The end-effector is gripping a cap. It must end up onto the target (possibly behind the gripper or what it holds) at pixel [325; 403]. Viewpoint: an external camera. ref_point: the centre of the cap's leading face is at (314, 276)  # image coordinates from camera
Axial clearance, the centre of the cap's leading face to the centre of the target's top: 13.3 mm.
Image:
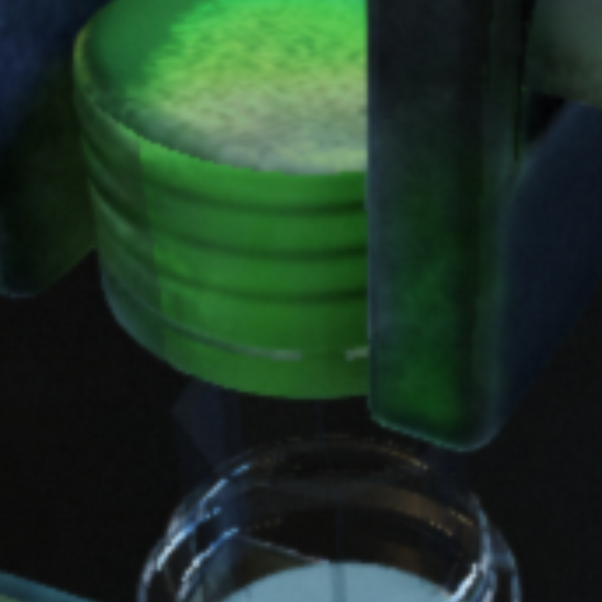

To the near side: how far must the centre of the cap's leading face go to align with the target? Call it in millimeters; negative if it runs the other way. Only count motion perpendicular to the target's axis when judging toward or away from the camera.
-2
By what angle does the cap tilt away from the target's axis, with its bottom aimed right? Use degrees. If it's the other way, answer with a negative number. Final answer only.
0.6
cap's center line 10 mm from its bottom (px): (306, 152)
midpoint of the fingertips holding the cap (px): (280, 285)
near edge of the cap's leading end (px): (321, 402)
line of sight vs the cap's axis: 52.4°
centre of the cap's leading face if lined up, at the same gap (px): (318, 259)
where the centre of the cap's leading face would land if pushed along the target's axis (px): (322, 421)
